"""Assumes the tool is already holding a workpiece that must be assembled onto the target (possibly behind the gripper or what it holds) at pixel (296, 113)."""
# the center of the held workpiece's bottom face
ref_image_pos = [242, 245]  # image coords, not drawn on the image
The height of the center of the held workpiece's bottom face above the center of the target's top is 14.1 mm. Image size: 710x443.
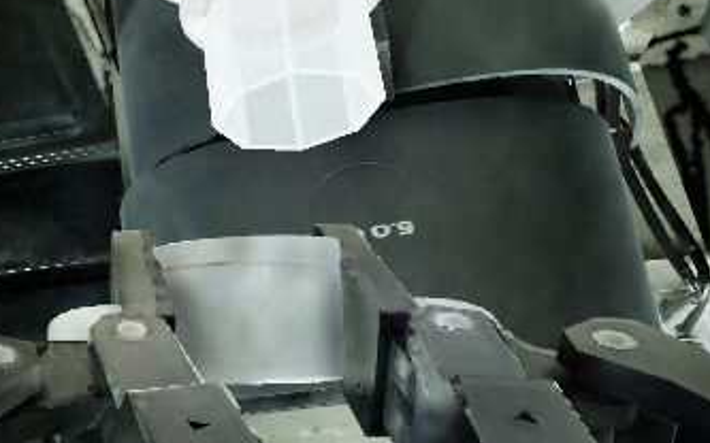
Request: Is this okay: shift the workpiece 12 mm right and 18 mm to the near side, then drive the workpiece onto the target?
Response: Not yet. Tilt the workpiece's tail end 4° right and 14° to the near side, pivoting on its leading end. Then make that move, and guide it straight on.
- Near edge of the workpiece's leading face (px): [235, 232]
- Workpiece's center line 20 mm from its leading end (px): [250, 362]
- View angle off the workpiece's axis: 83°
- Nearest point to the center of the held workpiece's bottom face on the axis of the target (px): [309, 193]
